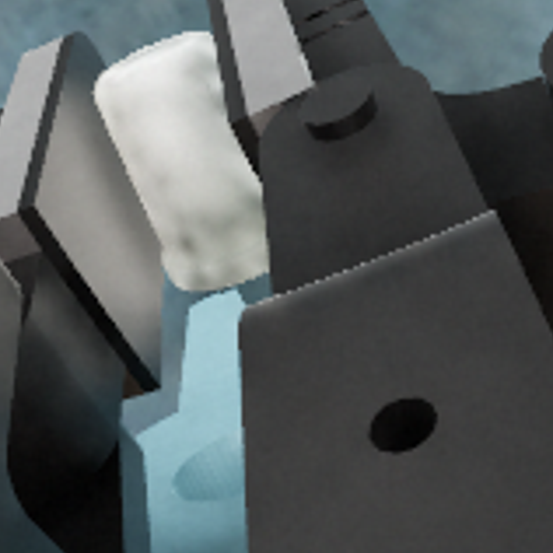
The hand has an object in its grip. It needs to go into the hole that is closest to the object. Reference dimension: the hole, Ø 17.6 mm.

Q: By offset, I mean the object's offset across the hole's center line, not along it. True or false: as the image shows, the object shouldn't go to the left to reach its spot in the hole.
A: False

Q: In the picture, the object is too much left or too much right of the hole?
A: Too much right

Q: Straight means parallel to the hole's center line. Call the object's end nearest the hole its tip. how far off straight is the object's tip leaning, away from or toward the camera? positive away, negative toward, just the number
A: +10°

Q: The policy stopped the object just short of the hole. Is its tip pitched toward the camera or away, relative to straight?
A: Its tip is pitched away from the camera.

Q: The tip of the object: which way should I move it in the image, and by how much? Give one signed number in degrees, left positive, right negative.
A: 2°

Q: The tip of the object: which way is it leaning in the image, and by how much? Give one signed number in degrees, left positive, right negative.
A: -2°

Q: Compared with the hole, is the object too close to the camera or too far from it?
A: Too close
